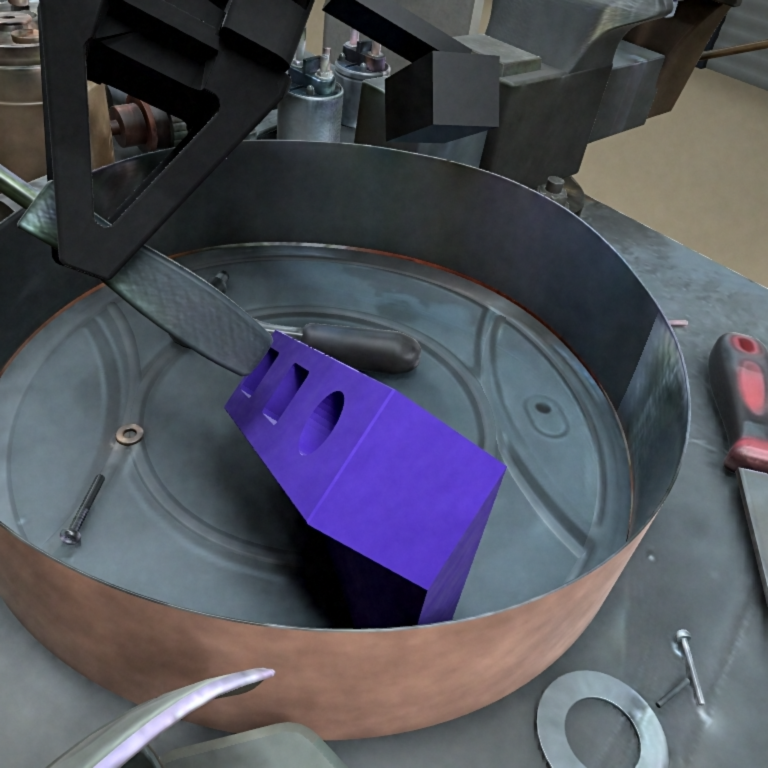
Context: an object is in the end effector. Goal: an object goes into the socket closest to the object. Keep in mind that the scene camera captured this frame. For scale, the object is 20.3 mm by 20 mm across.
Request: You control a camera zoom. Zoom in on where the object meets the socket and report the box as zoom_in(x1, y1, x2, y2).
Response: zoom_in(120, 210, 380, 470)
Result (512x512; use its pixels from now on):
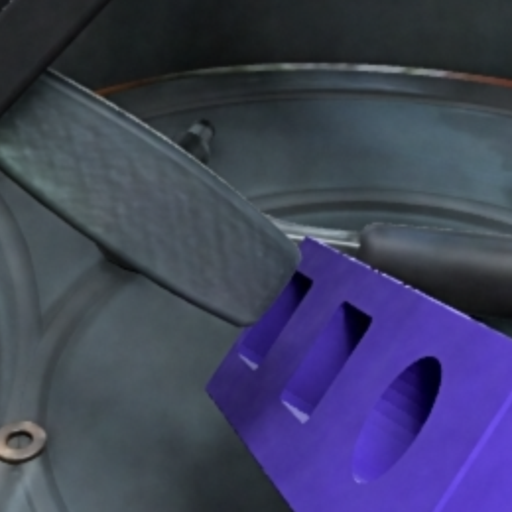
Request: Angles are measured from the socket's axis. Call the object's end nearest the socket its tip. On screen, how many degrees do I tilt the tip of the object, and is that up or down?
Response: 2°, up
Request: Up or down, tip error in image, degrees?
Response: Down 2°
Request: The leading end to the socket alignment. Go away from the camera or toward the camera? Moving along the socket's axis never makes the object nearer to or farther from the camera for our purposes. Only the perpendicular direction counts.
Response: toward
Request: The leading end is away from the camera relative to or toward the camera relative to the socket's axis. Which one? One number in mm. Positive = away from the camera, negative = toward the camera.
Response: +3.9
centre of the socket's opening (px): [324, 359]
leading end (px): [275, 289]
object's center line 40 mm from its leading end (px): [74, 150]
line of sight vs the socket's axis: 73 deg
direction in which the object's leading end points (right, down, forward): [0.74, 0.54, 0.40]
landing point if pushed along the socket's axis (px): [337, 328]
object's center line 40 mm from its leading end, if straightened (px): [70, 156]
